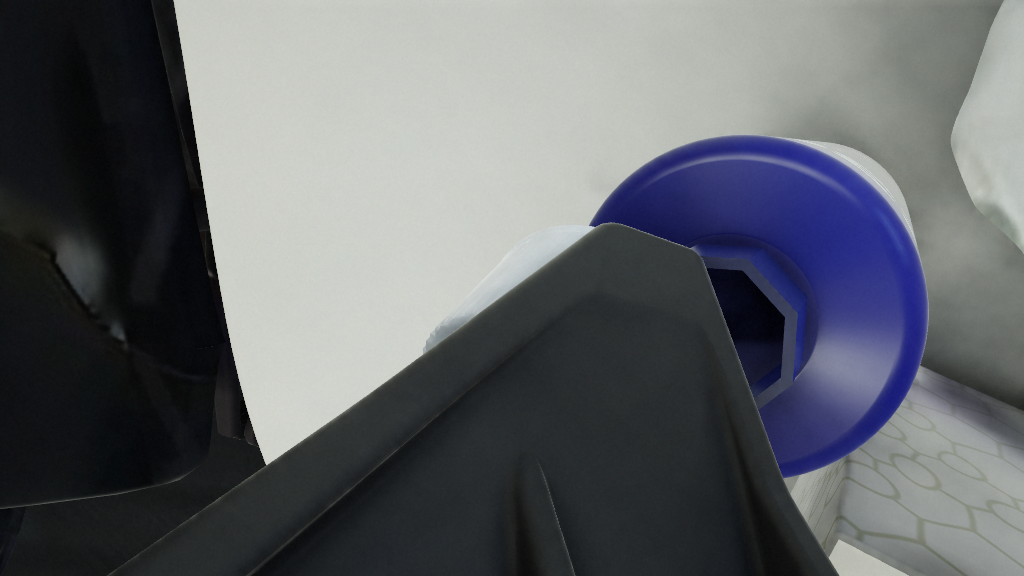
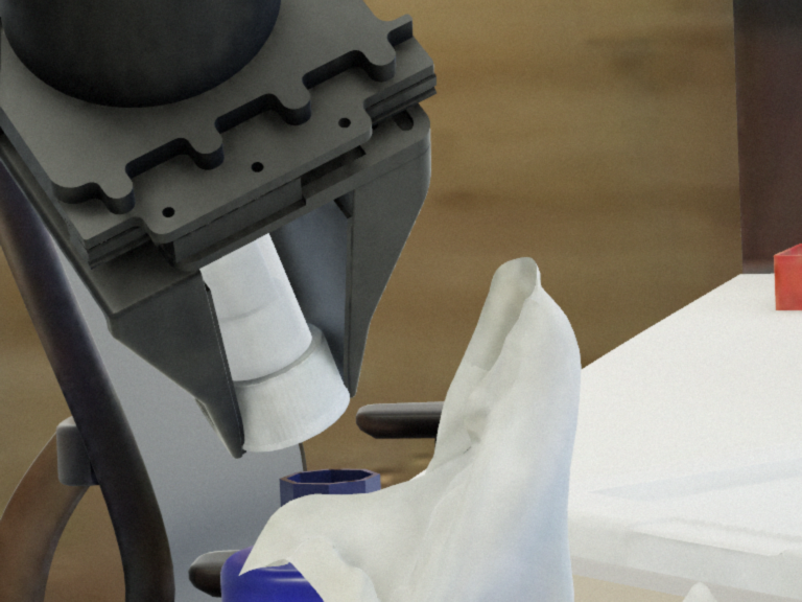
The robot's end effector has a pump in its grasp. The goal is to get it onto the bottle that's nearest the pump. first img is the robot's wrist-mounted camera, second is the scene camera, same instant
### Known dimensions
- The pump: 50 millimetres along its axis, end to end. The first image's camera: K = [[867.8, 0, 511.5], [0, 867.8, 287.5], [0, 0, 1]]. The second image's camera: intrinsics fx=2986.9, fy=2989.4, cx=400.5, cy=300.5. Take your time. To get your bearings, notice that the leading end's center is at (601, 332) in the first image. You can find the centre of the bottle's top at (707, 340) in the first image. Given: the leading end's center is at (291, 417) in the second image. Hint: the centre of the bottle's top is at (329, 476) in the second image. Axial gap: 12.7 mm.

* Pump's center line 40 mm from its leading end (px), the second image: (227, 263)
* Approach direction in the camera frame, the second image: [0.05, 0.99, 0.10]

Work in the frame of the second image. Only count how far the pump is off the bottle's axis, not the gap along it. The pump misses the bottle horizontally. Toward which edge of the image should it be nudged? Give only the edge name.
right

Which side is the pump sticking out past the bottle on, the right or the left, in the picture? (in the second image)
left
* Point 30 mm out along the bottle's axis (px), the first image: (644, 405)

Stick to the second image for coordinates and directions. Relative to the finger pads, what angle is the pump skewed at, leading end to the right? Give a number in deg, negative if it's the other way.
0.7
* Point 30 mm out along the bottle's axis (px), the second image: (322, 341)

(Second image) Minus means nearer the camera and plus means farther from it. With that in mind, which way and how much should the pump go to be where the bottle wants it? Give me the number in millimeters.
-6.3 mm

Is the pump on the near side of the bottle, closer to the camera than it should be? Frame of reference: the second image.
No

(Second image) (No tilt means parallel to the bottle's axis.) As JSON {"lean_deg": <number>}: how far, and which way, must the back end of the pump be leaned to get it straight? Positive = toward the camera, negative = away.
{"lean_deg": -19.2}

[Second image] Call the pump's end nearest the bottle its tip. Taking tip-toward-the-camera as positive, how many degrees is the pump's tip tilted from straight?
-19.2 degrees
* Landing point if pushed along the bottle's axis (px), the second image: (294, 473)

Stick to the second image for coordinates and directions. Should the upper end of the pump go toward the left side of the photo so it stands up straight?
No

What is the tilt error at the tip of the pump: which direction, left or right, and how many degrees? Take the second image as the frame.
Right, 17.7°
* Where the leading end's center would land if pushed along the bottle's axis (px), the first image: (631, 313)

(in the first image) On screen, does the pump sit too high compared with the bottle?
Yes

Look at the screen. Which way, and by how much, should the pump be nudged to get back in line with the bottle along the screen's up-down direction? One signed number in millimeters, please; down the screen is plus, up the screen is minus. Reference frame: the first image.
+2.7 mm

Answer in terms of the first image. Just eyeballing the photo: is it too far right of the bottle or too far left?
It's too far left.

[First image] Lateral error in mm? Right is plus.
-9.7 mm
